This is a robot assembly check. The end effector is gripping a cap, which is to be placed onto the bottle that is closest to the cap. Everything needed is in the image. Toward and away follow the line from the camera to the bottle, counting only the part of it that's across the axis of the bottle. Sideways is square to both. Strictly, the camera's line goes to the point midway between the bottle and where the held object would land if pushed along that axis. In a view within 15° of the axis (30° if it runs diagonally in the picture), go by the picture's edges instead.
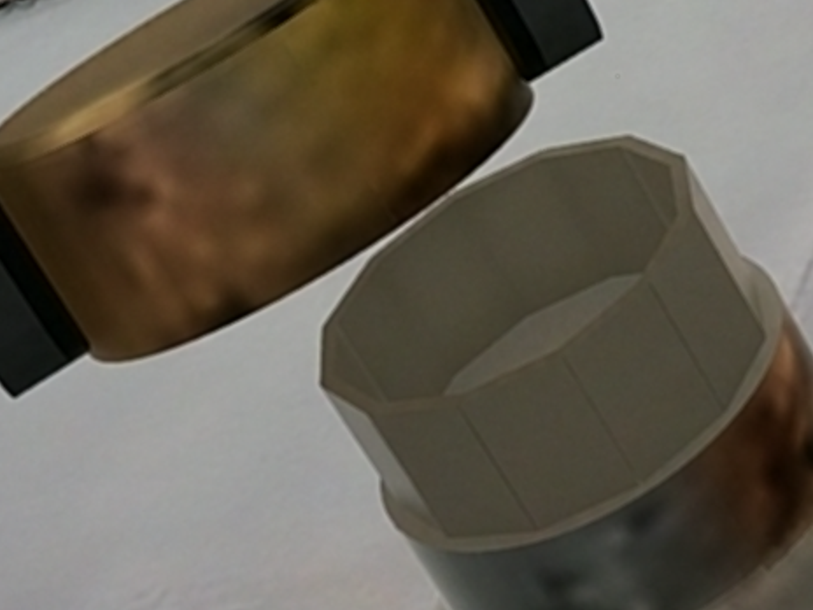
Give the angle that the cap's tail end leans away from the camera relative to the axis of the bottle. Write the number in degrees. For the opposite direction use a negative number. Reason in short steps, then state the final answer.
If it were straight, the cap would be seen about 65° from end-on
It's seen about 79° from end-on
Its tail end leans 79 - 65 = 14° further from the camera, so its leading end points nearer to the camera
=> 14
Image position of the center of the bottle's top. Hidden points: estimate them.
(503, 269)
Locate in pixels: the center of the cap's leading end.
(314, 222)
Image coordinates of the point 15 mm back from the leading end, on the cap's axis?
(216, 62)
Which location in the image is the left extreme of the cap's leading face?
(90, 355)
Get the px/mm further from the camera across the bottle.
5.6
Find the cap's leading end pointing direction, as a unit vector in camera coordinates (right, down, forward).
[0.48, 0.85, 0.22]
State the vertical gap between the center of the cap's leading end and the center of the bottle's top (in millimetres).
12.4 mm
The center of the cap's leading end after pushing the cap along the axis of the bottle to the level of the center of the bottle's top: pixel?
(390, 339)
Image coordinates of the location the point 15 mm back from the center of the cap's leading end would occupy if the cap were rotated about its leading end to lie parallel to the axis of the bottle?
(217, 74)
